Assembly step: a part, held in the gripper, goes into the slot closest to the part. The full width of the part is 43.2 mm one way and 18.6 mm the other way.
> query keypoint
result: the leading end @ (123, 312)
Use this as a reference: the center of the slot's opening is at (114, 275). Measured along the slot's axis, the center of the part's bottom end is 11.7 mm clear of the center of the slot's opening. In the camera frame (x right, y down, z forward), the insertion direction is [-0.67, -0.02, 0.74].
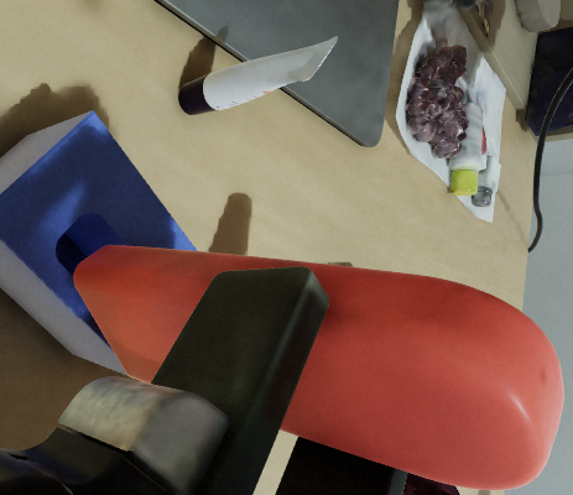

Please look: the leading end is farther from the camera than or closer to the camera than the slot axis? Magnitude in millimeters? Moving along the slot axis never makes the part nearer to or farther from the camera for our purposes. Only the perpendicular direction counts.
1.6 mm closer
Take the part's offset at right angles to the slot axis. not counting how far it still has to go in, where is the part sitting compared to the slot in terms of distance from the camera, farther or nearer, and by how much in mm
nearer, 1.6 mm
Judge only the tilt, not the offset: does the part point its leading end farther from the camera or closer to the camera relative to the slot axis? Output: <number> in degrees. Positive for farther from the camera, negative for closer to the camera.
1
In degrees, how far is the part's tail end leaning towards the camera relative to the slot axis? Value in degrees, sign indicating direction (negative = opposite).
1
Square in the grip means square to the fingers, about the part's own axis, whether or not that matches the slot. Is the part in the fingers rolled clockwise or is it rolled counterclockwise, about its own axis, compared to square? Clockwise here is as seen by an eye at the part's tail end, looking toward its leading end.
Clockwise
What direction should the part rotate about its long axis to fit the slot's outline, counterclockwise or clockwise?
Counterclockwise
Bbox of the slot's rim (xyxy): [55, 212, 163, 334]
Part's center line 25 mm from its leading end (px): (173, 323)
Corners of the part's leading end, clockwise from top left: (65, 271), (114, 237), (172, 347), (132, 385)
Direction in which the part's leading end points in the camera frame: [-0.66, -0.01, 0.75]
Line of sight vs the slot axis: 32°
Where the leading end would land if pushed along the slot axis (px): (104, 308)
